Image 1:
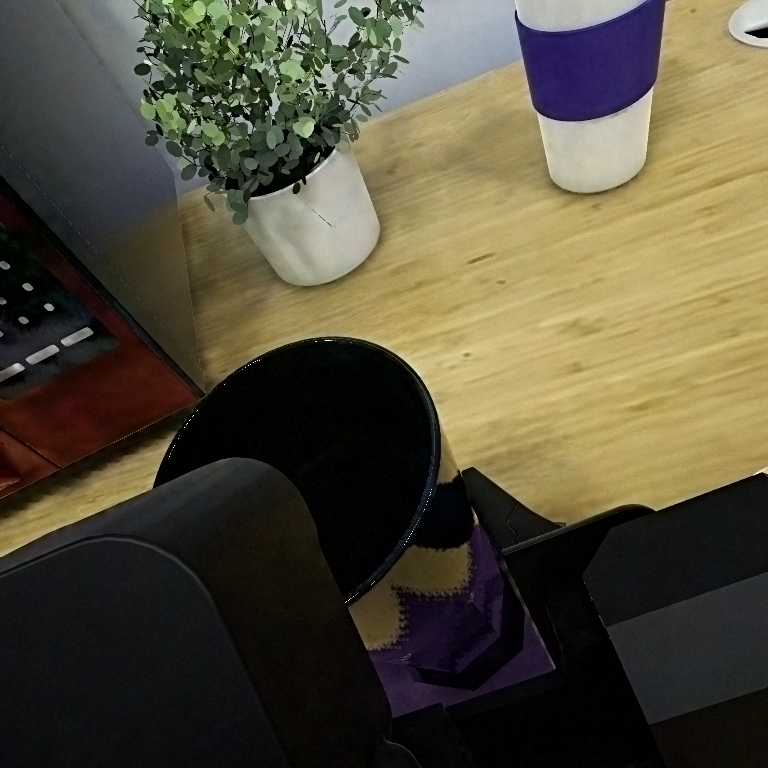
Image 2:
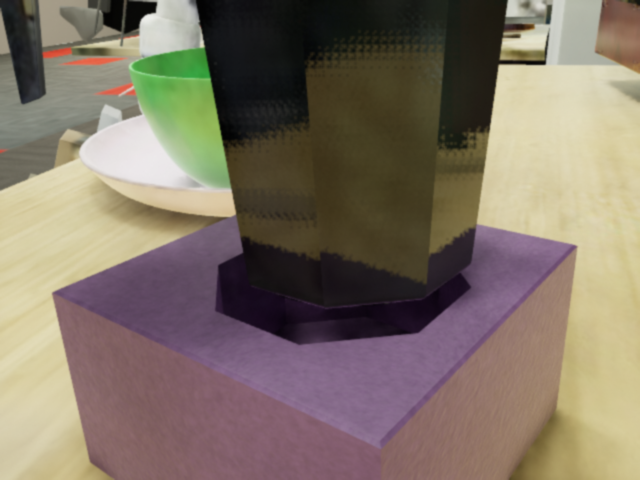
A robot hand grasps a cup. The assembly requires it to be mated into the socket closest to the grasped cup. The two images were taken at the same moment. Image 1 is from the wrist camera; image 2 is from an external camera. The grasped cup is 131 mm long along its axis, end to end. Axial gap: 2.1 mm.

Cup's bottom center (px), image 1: x=441, y=603
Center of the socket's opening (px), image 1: x=453, y=609
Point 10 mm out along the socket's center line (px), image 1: x=447, y=602
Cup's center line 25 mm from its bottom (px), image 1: x=422, y=586
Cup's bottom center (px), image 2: x=354, y=262
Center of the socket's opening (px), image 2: x=338, y=275
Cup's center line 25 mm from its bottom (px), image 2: x=351, y=158
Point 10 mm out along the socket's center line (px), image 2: x=336, y=236
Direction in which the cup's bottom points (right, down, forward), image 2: [0.05, 0.94, 0.33]
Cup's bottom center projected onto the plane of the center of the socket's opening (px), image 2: x=354, y=270
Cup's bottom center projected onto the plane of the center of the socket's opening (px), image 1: x=442, y=604
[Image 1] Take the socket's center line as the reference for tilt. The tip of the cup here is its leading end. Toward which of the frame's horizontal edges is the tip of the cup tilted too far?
Toward the top edge
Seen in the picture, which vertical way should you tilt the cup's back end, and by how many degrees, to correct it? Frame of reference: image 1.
Up, 2°
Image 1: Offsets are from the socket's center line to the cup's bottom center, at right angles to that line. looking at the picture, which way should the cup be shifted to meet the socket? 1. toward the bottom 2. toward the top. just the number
1
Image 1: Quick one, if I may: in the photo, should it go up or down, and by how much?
Down, 2 mm
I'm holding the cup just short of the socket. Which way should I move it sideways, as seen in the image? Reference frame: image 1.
Right.
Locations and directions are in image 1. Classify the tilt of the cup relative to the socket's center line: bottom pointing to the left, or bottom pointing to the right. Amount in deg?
3 deg right
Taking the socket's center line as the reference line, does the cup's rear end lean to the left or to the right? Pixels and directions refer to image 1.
Left
